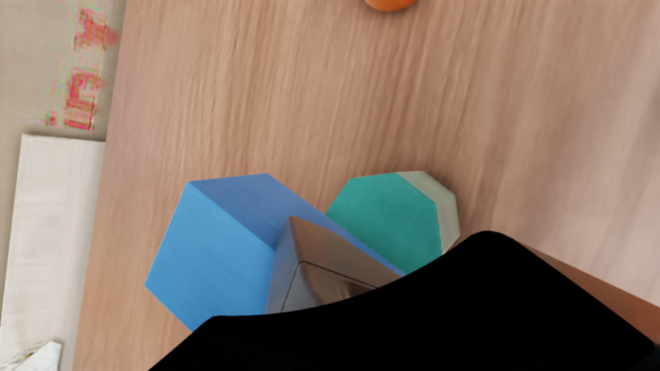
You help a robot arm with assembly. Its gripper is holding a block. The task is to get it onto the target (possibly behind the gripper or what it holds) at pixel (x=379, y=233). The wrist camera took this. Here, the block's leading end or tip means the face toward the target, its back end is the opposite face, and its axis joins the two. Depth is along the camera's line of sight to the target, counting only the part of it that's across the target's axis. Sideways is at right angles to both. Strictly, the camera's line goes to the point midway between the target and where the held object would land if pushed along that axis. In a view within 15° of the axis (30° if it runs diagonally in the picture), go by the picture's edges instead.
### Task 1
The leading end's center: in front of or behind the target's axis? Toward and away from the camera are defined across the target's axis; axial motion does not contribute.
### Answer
behind

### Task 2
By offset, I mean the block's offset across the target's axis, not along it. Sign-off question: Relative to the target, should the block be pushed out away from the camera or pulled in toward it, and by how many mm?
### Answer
In toward the camera, 9.1 mm

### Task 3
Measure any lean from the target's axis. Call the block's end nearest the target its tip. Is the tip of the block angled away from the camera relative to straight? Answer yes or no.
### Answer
no

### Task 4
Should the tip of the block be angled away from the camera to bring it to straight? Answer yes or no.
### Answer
yes

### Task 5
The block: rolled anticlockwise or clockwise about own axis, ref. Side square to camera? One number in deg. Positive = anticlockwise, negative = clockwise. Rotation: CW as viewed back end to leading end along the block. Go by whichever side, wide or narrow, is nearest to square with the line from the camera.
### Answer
24
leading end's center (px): (330, 281)
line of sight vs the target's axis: 19 degrees
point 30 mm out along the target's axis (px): (340, 251)
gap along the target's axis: 24.1 mm
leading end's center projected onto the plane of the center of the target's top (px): (362, 262)
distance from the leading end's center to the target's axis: 10.4 mm
